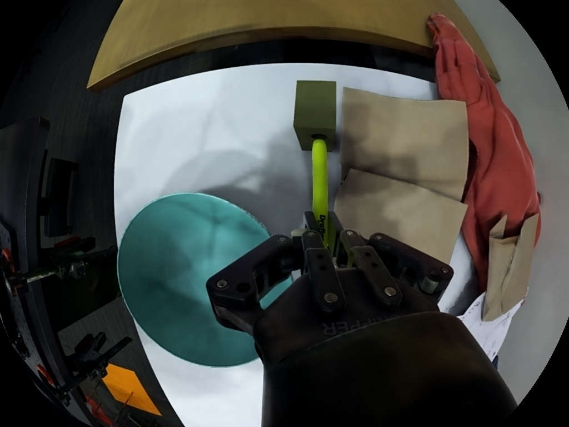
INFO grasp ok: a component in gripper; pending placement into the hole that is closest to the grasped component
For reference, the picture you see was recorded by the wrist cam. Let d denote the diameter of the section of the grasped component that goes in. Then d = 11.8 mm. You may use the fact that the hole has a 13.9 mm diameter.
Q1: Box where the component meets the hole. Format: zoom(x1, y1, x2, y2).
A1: zoom(270, 110, 370, 210)
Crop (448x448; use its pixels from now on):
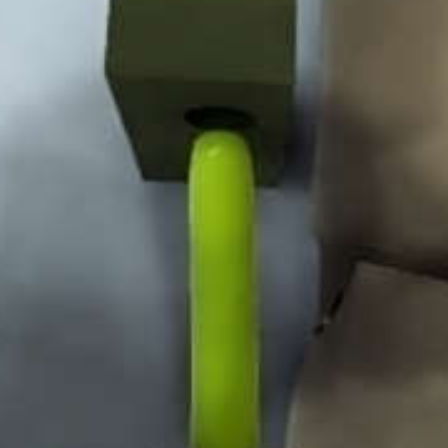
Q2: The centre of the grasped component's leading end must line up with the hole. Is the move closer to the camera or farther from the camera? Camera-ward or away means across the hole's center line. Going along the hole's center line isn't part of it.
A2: farther
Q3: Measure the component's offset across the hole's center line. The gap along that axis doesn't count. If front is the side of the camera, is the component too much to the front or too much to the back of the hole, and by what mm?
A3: Too much to the front, 4.8 mm.
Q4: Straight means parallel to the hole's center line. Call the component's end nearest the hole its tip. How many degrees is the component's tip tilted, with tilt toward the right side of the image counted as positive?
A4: -5°
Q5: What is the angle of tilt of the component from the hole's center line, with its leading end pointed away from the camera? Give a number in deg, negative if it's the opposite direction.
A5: +1
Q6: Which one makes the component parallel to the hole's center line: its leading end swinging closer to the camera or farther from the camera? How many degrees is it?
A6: 1° closer
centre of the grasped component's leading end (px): (220, 135)
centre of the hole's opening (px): (219, 119)
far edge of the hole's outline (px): (219, 130)
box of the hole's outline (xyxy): [183, 106, 255, 131]
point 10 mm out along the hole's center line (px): (217, 168)
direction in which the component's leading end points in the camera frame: [0.00, -1.00, 0.00]
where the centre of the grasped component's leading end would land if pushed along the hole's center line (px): (221, 110)
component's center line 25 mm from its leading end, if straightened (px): (212, 266)
